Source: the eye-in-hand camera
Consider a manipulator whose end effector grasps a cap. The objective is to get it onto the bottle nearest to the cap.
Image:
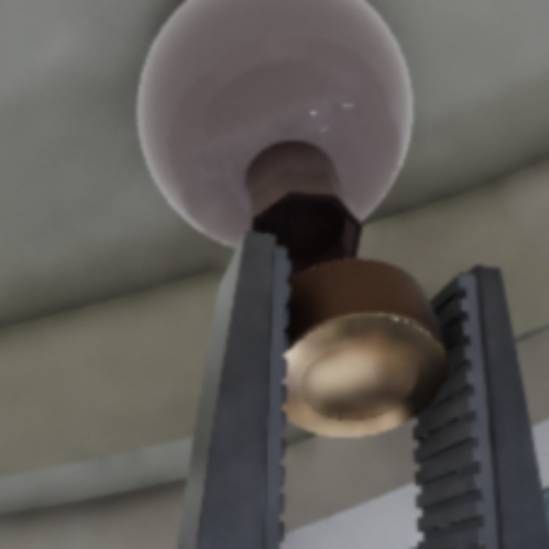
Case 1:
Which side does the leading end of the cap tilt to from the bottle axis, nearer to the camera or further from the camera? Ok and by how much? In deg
Nearer, 5°

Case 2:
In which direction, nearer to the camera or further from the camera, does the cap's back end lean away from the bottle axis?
Further

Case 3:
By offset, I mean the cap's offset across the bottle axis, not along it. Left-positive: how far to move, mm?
3.7 mm

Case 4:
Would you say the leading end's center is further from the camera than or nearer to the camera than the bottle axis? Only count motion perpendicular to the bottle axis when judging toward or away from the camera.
Further
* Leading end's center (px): (347, 322)
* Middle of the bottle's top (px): (305, 242)
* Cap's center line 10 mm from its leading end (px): (356, 363)
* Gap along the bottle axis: 26.8 mm
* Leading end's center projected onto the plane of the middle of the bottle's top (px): (324, 243)
